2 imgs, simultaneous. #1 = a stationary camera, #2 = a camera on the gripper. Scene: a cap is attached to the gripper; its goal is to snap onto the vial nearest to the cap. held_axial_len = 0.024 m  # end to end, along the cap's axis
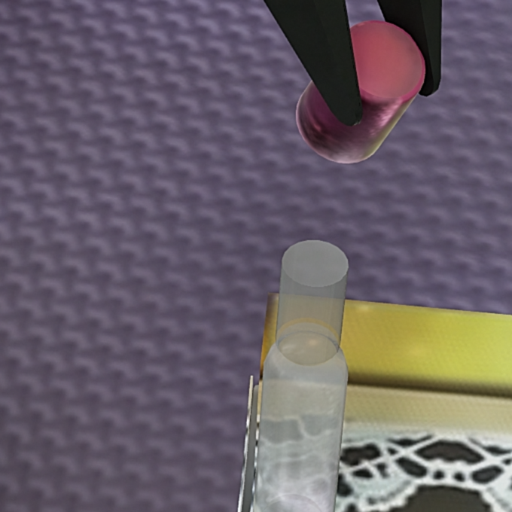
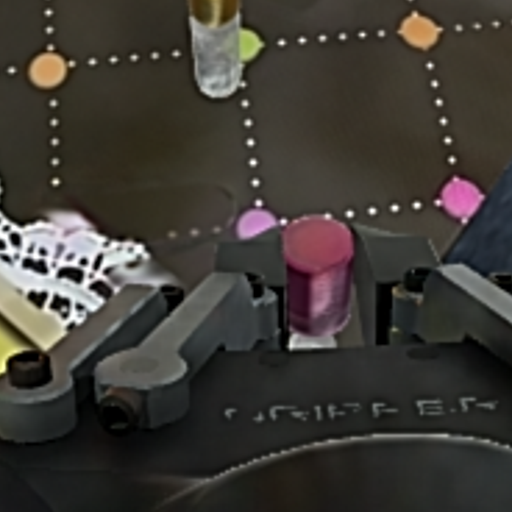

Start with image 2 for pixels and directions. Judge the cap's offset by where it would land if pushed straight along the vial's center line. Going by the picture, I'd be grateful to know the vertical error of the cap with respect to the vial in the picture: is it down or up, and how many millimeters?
Up, 0.9 mm

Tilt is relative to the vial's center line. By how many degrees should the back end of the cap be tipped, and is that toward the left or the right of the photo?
1.5°, toward the right.

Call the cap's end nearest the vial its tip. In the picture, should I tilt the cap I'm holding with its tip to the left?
Yes

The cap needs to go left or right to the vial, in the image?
Right

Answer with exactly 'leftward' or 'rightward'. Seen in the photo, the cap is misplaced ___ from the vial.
leftward

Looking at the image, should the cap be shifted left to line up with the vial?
No

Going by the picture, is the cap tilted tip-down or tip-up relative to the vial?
tip-down

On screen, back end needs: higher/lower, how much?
Lower, 23.6°

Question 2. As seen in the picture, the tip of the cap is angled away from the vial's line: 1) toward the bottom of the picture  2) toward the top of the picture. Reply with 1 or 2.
1
